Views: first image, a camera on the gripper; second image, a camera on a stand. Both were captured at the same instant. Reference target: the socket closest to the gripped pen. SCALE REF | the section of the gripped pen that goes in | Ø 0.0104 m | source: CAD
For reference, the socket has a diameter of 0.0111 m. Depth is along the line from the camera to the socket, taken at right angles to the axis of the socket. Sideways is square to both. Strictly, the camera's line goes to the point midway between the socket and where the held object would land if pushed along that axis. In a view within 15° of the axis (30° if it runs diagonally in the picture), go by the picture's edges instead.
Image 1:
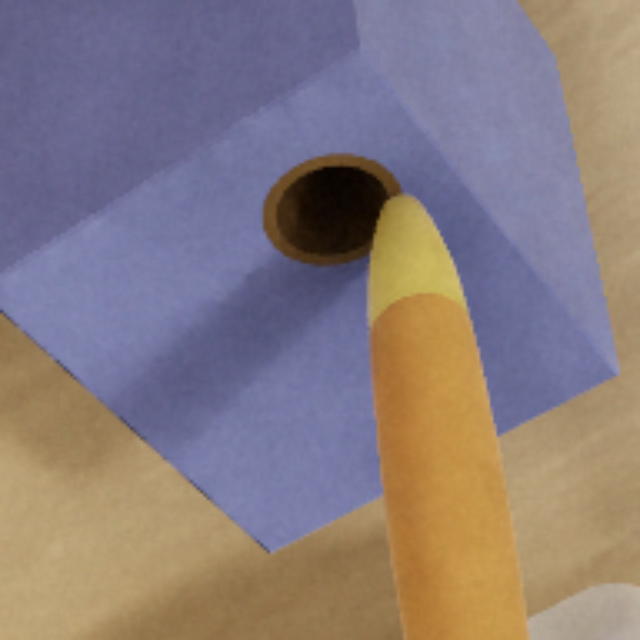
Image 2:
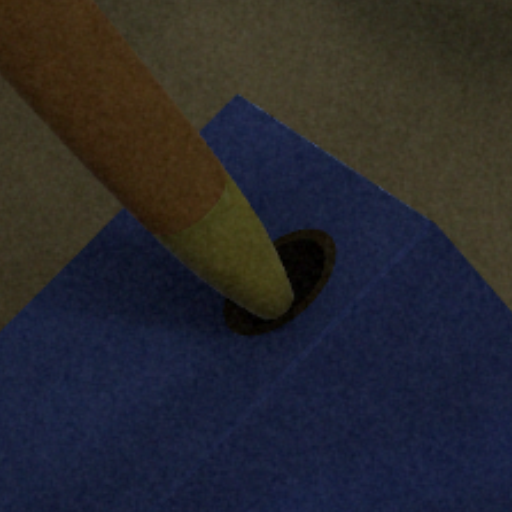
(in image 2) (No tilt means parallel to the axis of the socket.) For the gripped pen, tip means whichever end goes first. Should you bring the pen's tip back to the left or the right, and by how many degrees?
The right, 2°
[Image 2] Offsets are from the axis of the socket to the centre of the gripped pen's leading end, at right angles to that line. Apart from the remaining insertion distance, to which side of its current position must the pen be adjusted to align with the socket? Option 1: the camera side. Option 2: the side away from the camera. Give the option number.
2
